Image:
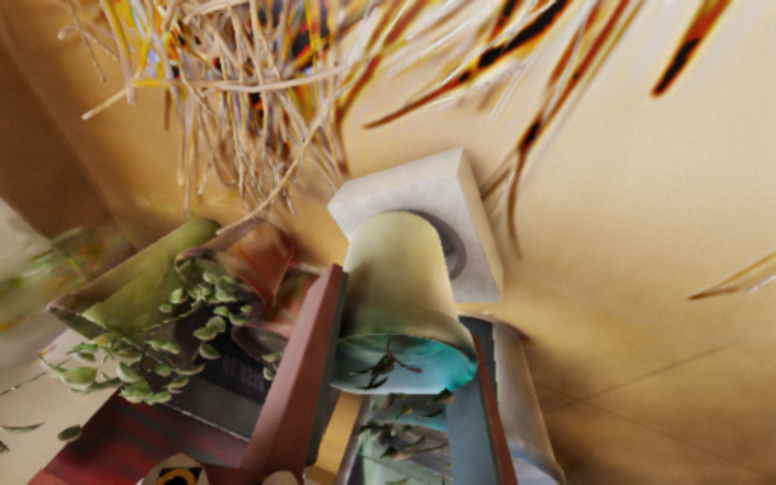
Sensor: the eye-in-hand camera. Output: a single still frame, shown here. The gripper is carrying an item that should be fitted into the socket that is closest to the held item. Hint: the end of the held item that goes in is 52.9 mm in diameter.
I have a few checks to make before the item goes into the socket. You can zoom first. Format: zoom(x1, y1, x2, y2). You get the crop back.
zoom(150, 15, 620, 485)
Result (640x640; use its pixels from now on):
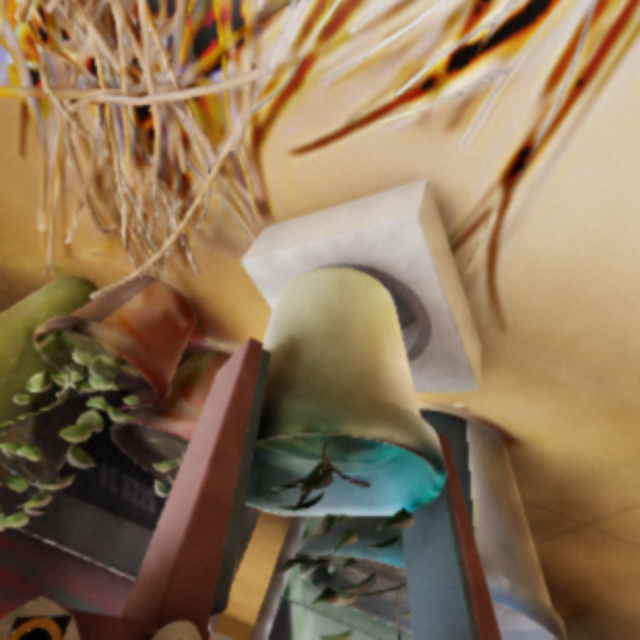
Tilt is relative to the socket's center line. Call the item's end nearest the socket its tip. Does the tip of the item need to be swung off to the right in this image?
Yes.
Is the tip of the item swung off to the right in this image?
No.
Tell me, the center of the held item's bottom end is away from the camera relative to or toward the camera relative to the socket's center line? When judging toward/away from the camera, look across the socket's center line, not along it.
toward
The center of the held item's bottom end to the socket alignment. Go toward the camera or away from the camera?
away
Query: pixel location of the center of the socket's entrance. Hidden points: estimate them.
(356, 322)
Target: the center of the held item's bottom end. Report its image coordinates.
(334, 309)
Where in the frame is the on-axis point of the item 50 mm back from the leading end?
(331, 416)
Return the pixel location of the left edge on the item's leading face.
(277, 299)
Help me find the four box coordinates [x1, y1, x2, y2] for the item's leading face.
[277, 264, 392, 346]
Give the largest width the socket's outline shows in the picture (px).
122 px
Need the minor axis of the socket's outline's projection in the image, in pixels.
83 px
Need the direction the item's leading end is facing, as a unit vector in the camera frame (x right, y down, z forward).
[0.04, -0.71, 0.70]
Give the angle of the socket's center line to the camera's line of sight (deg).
47 degrees
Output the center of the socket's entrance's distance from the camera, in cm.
18.7 cm
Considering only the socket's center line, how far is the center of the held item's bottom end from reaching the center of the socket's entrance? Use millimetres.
12.6 mm
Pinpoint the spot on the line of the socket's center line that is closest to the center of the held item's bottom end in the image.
(349, 341)
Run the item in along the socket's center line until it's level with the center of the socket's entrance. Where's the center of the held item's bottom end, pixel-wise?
(342, 290)
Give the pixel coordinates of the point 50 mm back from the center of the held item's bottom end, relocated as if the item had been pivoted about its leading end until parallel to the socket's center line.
(292, 409)
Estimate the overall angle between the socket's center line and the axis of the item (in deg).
15 degrees
